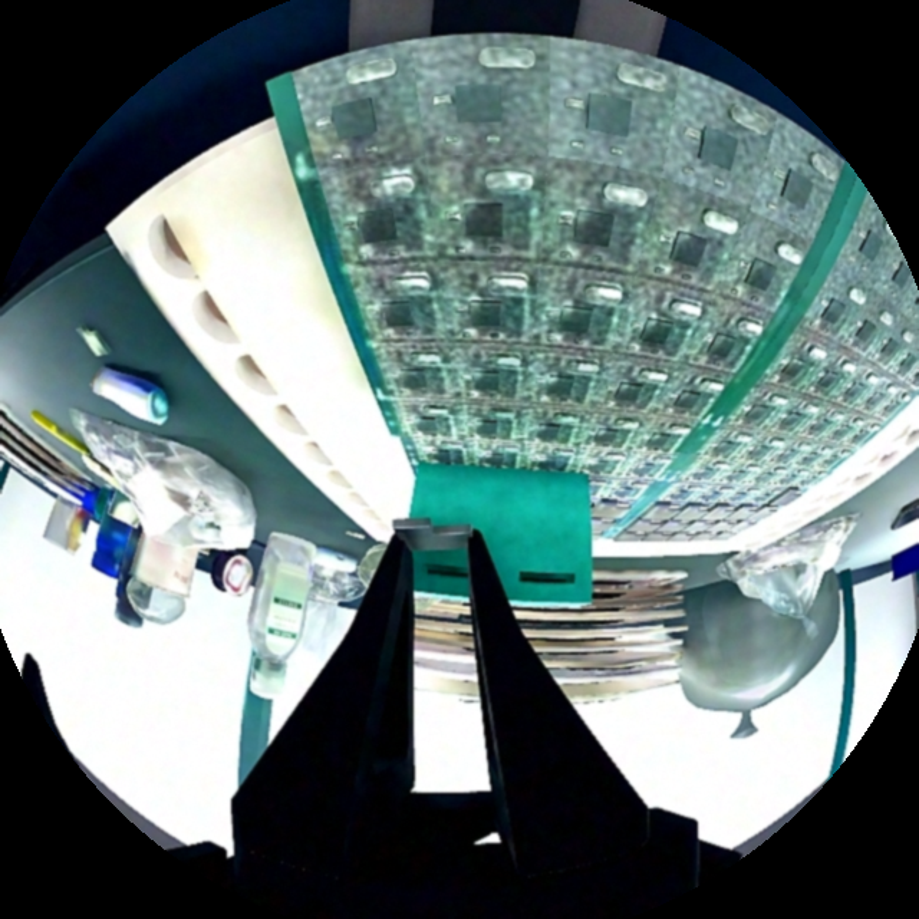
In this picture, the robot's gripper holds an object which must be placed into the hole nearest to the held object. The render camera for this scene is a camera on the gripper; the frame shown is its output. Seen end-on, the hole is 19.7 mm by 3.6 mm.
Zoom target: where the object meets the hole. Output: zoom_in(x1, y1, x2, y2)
zoom_in(390, 470, 540, 620)
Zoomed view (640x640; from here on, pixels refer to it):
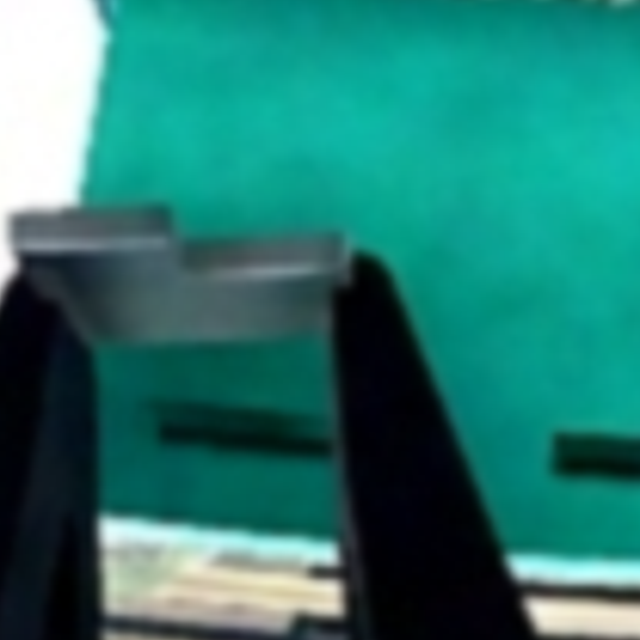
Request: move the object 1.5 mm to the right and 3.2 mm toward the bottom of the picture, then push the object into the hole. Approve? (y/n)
No. Turn the object 9° clockwise, as seen from its tail end. Then make that move, and push it straight in.
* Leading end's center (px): (206, 326)
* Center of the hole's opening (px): (255, 430)
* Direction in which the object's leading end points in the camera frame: [0.02, 0.51, 0.86]
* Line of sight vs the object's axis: 16°
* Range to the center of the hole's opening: 11.7 cm
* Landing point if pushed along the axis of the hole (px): (237, 392)
